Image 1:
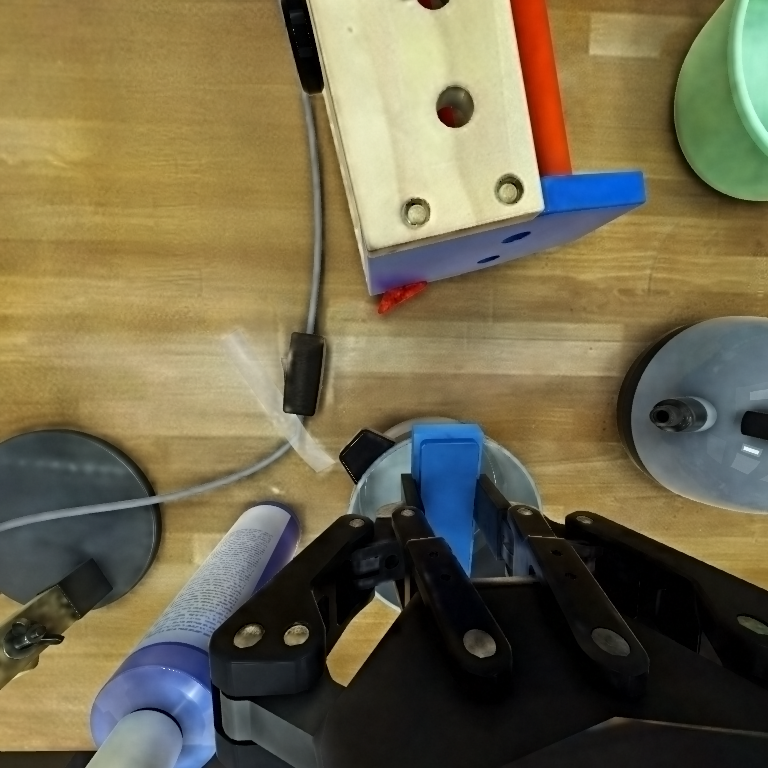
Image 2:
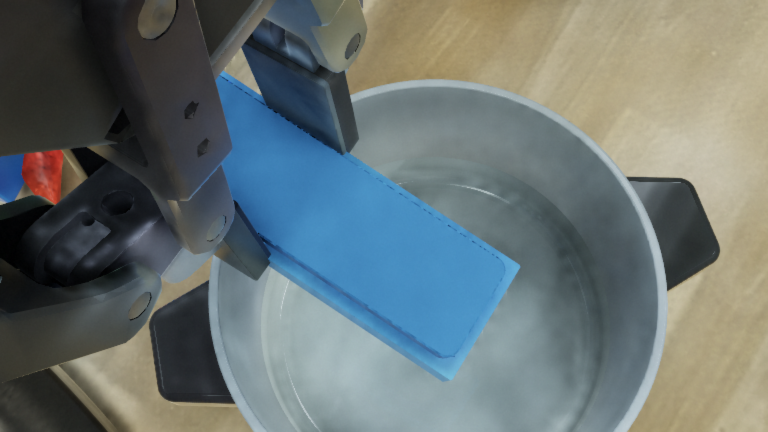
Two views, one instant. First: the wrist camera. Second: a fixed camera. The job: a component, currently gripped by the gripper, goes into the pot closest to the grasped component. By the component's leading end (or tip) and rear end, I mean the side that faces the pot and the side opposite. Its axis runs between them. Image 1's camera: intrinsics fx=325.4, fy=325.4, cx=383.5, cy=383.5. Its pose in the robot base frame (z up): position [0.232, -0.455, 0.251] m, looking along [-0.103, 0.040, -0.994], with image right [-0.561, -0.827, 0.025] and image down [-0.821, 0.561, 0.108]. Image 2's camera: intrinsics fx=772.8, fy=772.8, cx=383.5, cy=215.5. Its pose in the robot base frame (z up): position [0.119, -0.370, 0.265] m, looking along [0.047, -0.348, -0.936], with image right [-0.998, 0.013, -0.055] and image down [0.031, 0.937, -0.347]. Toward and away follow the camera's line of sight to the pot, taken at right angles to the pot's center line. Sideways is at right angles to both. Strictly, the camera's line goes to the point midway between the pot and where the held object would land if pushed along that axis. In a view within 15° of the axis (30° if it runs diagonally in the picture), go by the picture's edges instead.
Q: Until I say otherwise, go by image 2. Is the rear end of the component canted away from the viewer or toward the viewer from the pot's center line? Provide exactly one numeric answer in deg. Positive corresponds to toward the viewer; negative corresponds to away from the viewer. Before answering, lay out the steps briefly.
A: Leading end at [312, 217]
10 mm back along its center line: [313, 207]
If it were straight, that would be at [306, 202]
The difference has a component of 5.6 px toward the viewer
At about 4.01 px/mm, that's 5.6 / 4.01 = 1.4 mm
Its rear end leans asin(1.4 / 10) = 8° that way, so its leading end points away from the viewer
Final answer: +8

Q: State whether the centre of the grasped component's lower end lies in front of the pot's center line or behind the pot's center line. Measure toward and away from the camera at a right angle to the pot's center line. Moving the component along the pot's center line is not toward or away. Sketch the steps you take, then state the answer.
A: Image 2: leading end at [312, 217], pot at [433, 279]
Image 1: leading end at [440, 507], pot at [445, 529]
Let g be the gap along the axis, d the offset away from image 2's camera, and s the offset to the right in image 2
s ≈ -27.1 mm
In image 2 it looks 14.3 mm out along the axis: 0.27 g + 0.94 d + 0.23 s = 14.3
In image 1 it looks -10.4 mm out along the axis: 0.53 g - 0.34 d + 0.77 s = -10.4
Solving: g = 28.5 mm, d = 13.7 mm
Final answer: behind

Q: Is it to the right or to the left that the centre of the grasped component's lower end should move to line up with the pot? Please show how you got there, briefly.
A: Leading end at [312, 217], pot at [433, 279]
Gap along the axis ≈ 28.7 mm
Pushed straight in, it lands at [327, 253]
Its miss has a component of 98.7 px to the left
Scale that way ≈ 3.64 px/mm
Offset = 98.7 / 3.64 = 27.1 mm
Final answer: right

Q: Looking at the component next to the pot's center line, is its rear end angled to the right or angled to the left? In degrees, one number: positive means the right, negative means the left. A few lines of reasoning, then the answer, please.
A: Leading end at [312, 217]
10 mm back along its center line: [313, 207]
If it were straight, that would be at [306, 202]
The difference has a component of 6.1 px to the right
At about 4.34 px/mm, that's 6.1 / 4.34 = 1.4 mm
Its rear end leans asin(1.4 / 10) = 8° that way, so its leading end points to the left
Final answer: +8
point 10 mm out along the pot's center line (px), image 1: [448, 538]
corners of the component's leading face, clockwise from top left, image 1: [411, 424], [477, 423], [464, 577], [408, 578]
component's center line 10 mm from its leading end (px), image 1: [444, 521]
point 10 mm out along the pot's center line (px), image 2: [433, 269]
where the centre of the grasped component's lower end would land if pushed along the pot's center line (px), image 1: [431, 484]

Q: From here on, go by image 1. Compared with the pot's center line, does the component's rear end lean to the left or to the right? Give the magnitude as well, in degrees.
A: left, 4°

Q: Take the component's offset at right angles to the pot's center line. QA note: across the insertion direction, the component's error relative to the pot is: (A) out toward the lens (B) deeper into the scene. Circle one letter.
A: A
